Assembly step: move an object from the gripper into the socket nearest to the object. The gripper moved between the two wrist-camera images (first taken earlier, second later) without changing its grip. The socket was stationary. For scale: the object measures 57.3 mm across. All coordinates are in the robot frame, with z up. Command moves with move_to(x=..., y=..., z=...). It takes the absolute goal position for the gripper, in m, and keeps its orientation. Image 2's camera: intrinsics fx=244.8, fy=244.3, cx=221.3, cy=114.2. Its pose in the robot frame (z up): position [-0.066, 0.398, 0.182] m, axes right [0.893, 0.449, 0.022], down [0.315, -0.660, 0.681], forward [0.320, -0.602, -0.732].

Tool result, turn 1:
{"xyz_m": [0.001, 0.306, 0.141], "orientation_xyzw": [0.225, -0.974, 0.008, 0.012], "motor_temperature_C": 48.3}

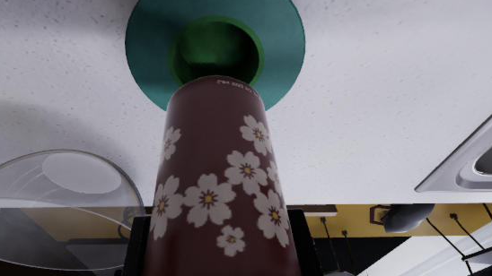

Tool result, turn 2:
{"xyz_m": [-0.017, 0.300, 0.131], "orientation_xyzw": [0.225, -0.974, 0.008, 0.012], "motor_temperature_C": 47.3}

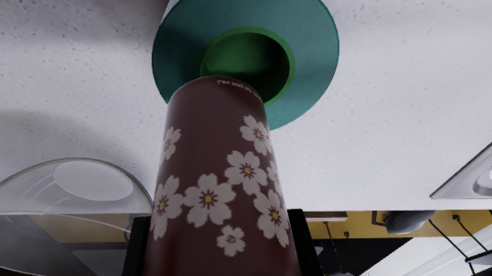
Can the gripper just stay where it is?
move_to(x=-0.017, y=0.300, z=0.131)
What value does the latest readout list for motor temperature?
47.3 C
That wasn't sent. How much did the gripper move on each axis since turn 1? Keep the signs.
[-0.018, -0.006, -0.010]
